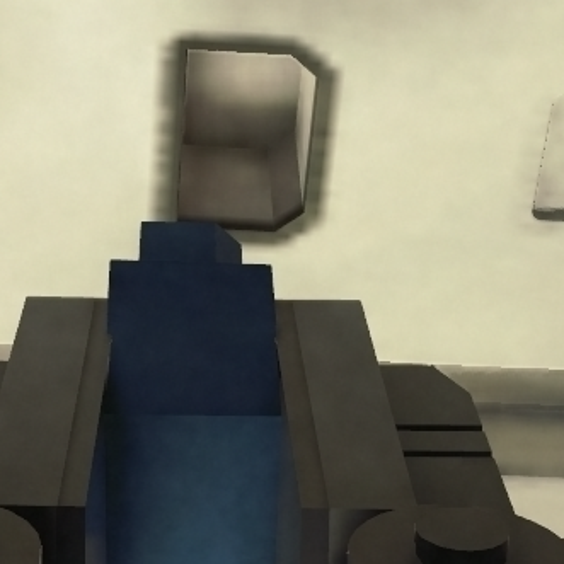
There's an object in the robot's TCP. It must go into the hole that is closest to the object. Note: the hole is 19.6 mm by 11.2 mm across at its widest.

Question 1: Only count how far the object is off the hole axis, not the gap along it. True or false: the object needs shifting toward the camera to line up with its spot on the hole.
False
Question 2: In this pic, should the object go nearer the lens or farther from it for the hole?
Farther
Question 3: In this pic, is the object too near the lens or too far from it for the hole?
Too near
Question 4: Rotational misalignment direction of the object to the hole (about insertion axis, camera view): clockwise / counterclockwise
counterclockwise
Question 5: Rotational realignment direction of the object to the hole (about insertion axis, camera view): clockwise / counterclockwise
clockwise
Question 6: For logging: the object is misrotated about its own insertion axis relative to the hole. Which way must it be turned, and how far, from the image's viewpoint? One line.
clockwise 3 degrees
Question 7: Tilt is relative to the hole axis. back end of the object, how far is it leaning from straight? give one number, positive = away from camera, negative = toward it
-7°
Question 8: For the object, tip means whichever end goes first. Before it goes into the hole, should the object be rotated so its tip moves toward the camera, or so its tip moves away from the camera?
It should be rotated so its tip moves toward the camera.
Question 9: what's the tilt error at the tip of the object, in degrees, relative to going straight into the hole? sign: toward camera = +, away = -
-7°
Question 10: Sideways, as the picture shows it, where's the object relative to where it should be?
Too far left
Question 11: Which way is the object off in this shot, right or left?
It's off to the left.
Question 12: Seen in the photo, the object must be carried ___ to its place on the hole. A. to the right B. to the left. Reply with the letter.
A
